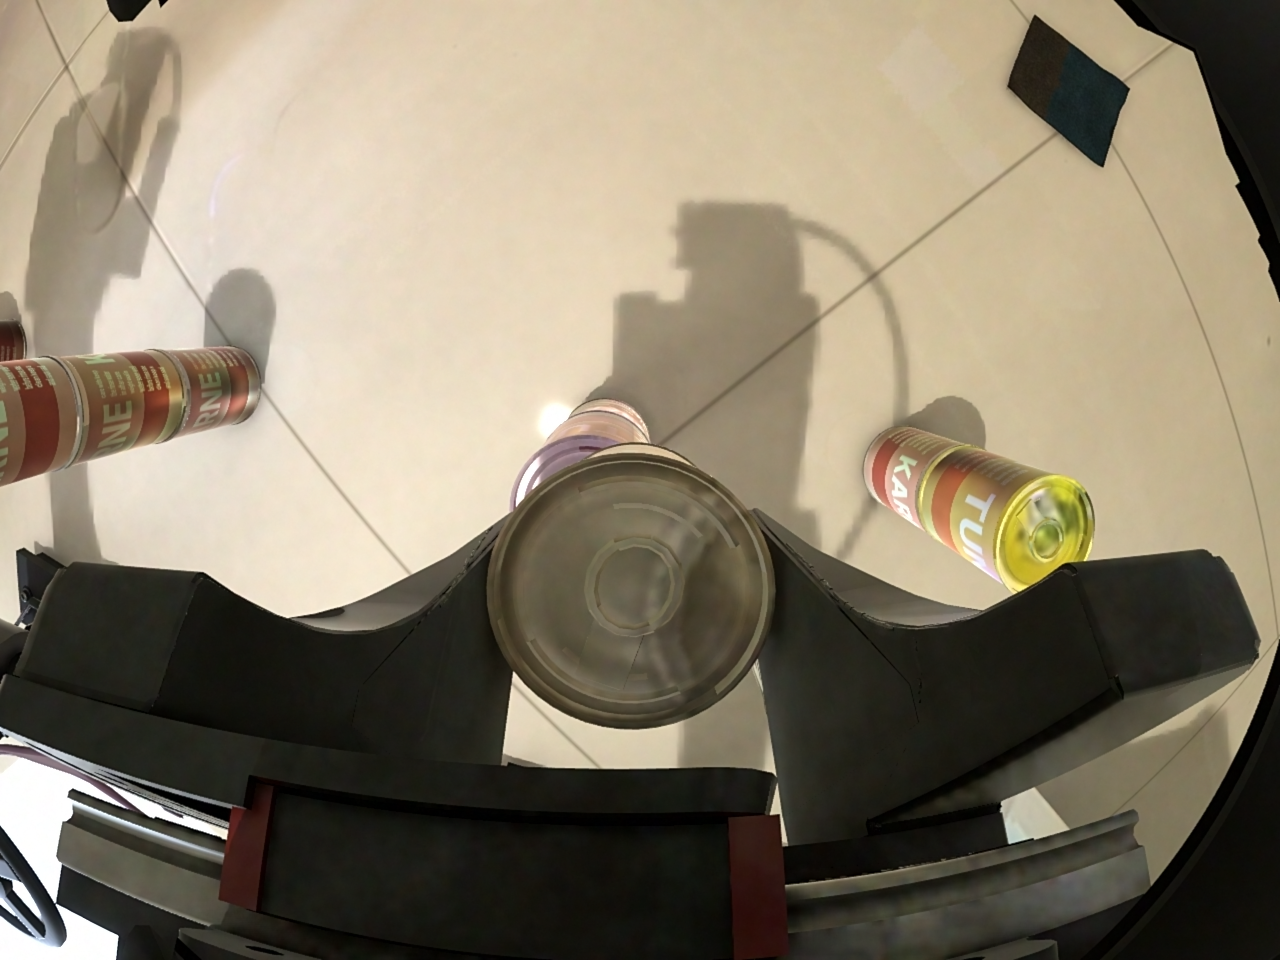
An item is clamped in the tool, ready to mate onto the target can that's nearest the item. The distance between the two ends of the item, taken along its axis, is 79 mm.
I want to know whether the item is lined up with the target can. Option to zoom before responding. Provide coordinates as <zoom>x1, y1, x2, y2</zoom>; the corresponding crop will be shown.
<zoom>430, 320, 860, 750</zoom>
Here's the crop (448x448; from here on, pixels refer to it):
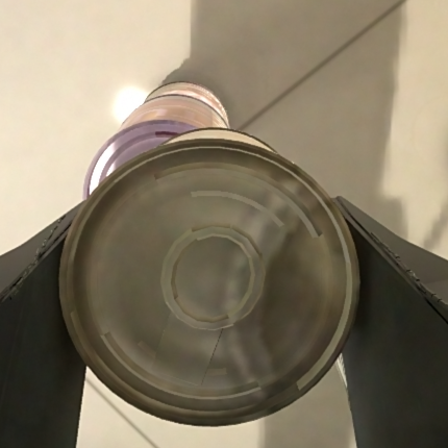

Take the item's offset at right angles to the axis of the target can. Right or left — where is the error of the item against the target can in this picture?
Right

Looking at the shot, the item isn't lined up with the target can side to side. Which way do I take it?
Left

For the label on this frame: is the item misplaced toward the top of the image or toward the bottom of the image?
Top

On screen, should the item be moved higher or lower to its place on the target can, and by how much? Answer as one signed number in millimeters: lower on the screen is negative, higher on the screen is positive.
-1 mm

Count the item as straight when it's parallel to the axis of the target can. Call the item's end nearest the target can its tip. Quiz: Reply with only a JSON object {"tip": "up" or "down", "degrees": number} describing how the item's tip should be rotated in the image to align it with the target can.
{"tip": "up", "degrees": 6.6}

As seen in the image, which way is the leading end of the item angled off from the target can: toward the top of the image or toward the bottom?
bottom
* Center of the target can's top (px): x=163, y=201
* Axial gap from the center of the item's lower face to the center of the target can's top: 24 mm
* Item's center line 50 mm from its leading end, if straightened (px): x=215, y=282
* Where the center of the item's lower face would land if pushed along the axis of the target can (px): x=213, y=198
